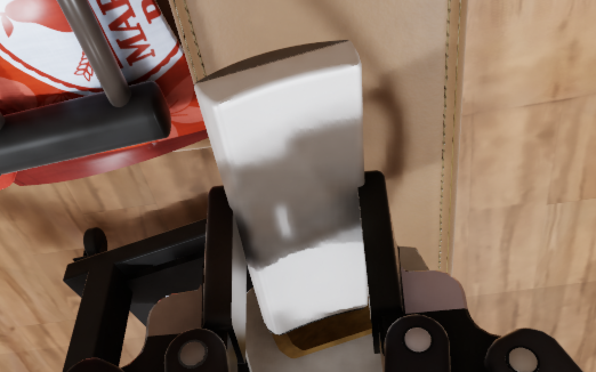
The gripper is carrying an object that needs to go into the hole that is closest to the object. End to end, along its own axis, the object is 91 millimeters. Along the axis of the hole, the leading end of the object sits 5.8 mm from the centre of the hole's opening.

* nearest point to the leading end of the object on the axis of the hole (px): [341, 306]
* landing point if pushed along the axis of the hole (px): [319, 323]

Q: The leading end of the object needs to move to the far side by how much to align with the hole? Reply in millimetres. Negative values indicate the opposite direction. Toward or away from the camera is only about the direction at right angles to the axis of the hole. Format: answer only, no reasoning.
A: +0.5

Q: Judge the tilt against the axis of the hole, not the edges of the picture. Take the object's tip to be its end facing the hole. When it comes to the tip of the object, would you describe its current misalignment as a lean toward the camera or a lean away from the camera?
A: Away

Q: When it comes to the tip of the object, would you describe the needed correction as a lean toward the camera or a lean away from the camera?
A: Toward

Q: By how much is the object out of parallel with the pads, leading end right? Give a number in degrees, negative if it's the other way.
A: +0.1
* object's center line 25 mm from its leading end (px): [309, 264]

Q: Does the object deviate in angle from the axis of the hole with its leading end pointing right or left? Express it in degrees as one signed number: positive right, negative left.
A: -1.2
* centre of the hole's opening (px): [343, 318]
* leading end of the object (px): [317, 311]
